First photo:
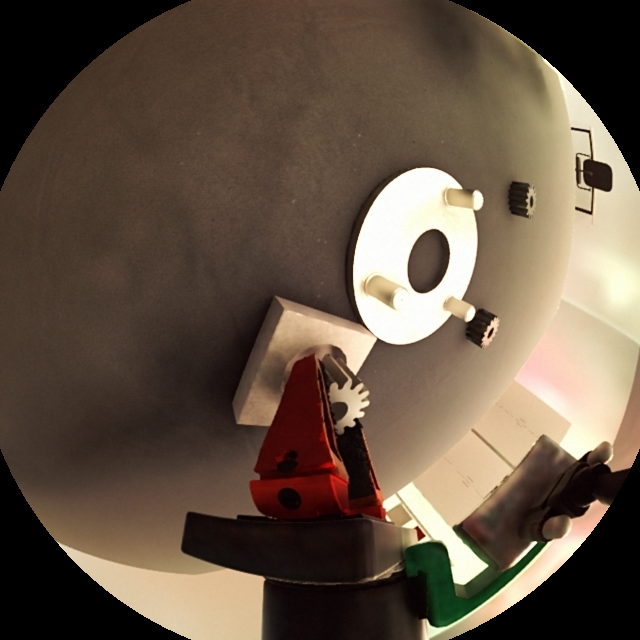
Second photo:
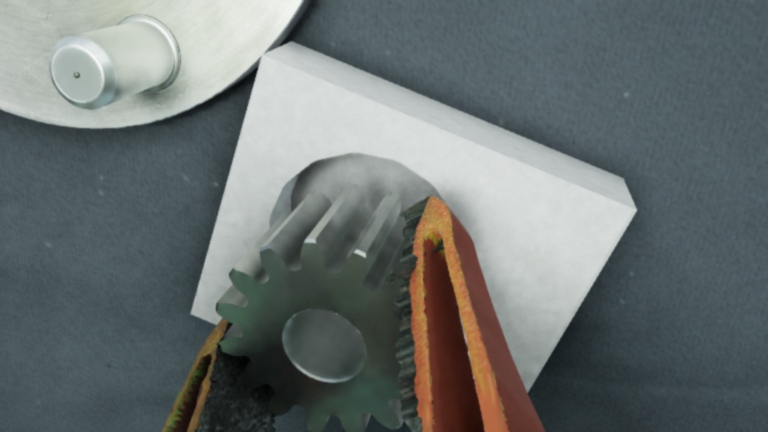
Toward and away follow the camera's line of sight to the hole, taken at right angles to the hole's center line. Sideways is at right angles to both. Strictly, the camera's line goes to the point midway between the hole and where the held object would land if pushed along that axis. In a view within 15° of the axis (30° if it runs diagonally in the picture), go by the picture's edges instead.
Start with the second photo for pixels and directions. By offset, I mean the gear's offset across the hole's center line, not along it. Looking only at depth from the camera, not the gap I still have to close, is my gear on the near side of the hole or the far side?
It's on the far side.
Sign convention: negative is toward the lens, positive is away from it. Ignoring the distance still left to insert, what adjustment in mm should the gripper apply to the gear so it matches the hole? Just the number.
-2.4
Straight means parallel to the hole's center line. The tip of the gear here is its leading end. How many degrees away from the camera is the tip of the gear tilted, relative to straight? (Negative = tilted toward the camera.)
-3.3°
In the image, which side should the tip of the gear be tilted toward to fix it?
Left
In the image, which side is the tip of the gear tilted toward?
Right
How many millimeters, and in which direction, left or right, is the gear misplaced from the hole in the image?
2.7 mm, right
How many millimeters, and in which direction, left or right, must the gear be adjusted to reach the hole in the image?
2.7 mm, left
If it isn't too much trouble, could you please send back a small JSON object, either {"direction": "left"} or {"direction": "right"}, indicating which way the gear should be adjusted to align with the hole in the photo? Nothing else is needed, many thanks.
{"direction": "left"}
